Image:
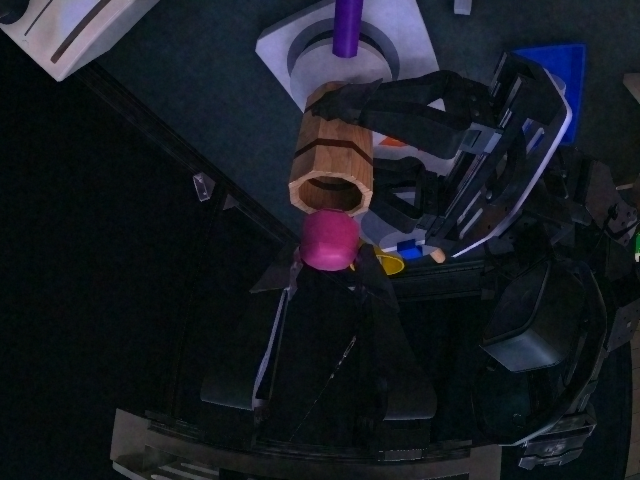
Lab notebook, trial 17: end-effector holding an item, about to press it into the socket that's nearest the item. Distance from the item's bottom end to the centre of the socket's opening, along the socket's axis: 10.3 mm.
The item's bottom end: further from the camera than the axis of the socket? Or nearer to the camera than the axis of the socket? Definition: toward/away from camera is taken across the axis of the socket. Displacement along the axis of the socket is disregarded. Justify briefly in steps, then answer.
Leading end at (331, 217), socket at (329, 198)
Gap along the axis ≈ 10.3 mm
Pushed straight in, it lands at (332, 201)
Its miss has a component of 2.6 px further from the camera
Scale that way ≈ 1.08 px/mm
Offset = 2.6 / 1.08 = 2.4 mm
Answer: further
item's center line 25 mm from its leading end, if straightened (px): (327, 263)
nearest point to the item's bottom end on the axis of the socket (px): (327, 215)
